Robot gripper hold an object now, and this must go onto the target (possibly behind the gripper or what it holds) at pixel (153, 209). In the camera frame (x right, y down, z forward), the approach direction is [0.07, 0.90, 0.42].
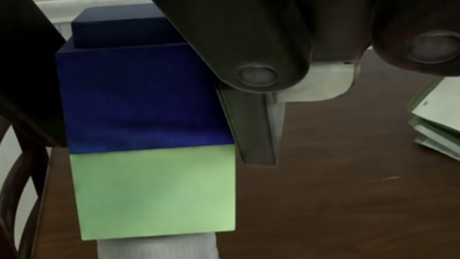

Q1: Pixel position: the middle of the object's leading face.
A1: (157,200)
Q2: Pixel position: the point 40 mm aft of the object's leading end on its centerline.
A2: (144,25)
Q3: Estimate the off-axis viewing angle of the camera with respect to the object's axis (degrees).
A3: 62°
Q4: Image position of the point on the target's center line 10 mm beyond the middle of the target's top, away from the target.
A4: (149,170)
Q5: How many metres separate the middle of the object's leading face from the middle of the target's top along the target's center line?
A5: 0.0012 m
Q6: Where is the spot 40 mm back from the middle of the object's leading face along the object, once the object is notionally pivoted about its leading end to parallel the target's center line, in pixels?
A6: (141,26)
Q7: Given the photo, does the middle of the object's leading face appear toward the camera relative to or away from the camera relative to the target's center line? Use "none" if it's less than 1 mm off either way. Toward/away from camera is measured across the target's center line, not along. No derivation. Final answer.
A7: away
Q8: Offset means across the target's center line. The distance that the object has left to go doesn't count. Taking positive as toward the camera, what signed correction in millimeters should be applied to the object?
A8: +2.1 mm
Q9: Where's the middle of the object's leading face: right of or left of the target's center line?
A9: right
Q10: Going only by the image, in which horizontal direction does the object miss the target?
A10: Rightward
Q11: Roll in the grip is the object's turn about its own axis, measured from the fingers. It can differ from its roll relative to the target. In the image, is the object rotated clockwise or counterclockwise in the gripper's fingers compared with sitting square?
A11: counterclockwise
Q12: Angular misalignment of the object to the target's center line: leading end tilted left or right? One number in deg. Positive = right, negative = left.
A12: -1
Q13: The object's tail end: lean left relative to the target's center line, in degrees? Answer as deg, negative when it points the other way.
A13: -1
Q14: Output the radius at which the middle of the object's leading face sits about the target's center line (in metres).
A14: 0.0023 m
